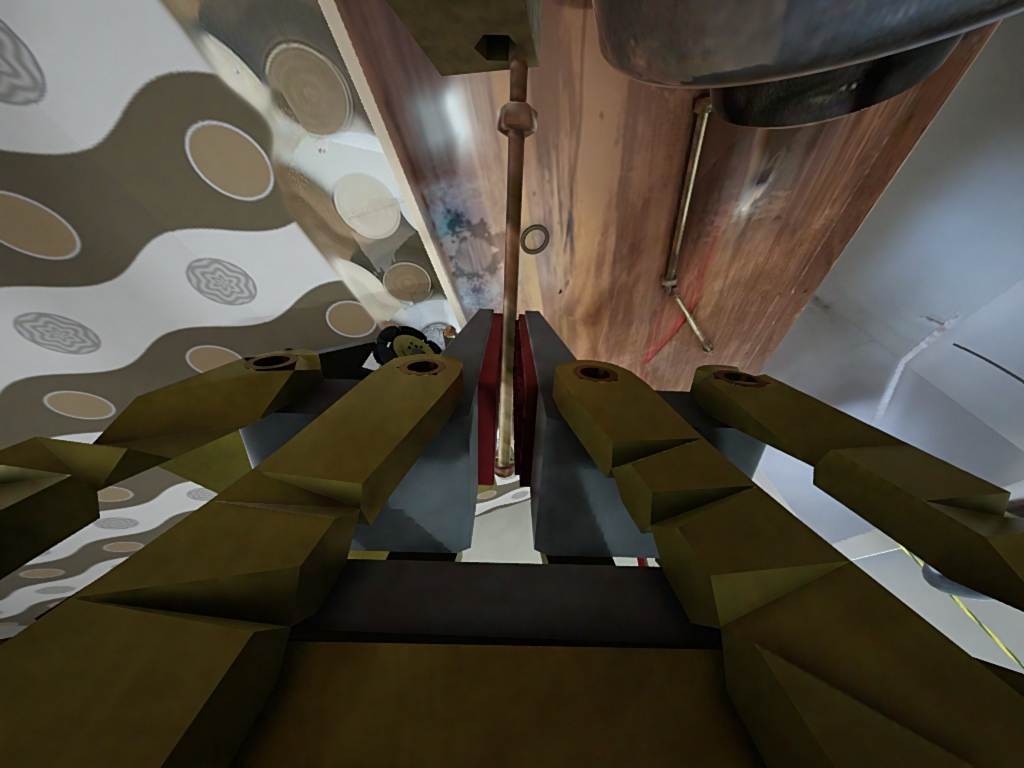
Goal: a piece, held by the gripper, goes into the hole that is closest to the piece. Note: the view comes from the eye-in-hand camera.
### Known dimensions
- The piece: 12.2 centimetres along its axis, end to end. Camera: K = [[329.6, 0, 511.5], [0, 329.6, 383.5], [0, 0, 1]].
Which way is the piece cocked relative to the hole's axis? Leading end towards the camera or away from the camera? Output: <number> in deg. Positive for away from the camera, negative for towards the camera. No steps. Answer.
0

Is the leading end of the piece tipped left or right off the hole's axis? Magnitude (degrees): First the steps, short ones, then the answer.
Leading end at (519, 62)
50 mm back along its center line: (511, 269)
If it were straight, that would be at (514, 270)
The difference has a component of 3.4 px left
At about 3.29 px/mm, that's 3.4 / 3.29 = 1.0 mm
Its tail end leans asin(1.0 / 50) = 1° that way, so its leading end points right
Answer: right, 1 degree

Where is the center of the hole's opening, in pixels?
(496, 48)

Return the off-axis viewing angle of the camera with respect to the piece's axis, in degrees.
65 degrees

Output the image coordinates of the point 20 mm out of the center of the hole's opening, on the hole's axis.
(496, 142)

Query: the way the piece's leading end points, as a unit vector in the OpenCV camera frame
[0.04, -0.95, -0.32]

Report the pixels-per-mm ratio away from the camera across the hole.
2.5

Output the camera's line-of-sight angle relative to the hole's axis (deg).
64 degrees

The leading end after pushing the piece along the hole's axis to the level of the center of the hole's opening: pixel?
(519, 48)

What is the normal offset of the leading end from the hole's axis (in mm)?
5.7 mm
